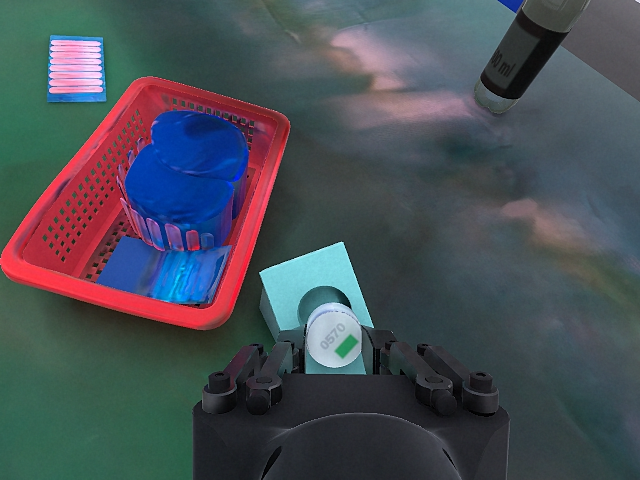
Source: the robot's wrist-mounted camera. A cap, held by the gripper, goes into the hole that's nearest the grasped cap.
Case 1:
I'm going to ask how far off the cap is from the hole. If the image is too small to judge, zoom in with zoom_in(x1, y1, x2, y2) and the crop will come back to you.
zoom_in(250, 270, 400, 420)
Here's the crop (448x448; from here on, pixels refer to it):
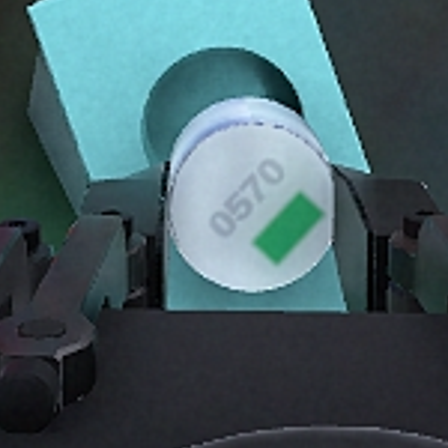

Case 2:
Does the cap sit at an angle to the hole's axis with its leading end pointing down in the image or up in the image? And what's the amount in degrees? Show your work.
Leading end at (247, 176)
20 mm back along its center line: (251, 204)
If it were straight, that would be at (249, 202)
The difference has a component of 1.1 px down in the image
At about 5.43 px/mm, that's 1.1 / 5.43 = 0.2 mm
Its rear end leans asin(0.2 / 20) = 1° that way, so its leading end points up in the image
Answer: Up, 1 degree

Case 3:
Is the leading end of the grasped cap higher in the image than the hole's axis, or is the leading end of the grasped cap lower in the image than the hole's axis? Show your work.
Leading end at (247, 176), hole at (223, 129)
Gap along the axis ≈ 11.0 mm
Pushed straight in, it lands at (246, 164)
Its miss has a component of 34.9 px down in the image
Scale that way ≈ 4.74 px/mm
Offset = 34.9 / 4.74 = 7.4 mm
Answer: Lower
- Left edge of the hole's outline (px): (140, 128)
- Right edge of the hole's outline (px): (306, 129)
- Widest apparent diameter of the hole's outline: 165 px
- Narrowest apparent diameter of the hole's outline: 163 px
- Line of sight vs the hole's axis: 11 degrees
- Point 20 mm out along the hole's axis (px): (223, 149)
